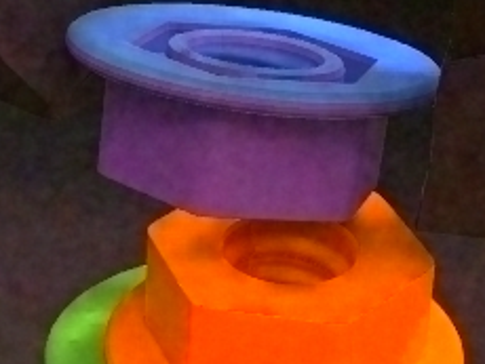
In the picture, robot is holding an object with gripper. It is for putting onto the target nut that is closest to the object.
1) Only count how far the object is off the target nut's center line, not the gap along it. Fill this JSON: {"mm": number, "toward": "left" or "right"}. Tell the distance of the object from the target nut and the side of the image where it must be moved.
{"mm": 5, "toward": "right"}
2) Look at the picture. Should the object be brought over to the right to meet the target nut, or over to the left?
right
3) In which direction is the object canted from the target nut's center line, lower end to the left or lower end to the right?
Left
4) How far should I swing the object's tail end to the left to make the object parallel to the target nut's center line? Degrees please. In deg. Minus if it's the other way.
4
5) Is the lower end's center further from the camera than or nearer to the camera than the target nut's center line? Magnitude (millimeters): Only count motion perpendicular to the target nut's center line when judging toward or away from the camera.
Further, 4 mm
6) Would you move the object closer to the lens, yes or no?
Yes
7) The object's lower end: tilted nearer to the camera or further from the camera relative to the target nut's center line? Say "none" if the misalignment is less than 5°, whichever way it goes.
Nearer
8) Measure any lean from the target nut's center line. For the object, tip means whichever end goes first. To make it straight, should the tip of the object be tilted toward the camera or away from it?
The tip should be tilted 13° away from the camera.
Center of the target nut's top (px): [289, 244]
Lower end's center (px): [239, 178]
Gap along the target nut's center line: 4 mm
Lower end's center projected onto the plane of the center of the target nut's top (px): [237, 218]
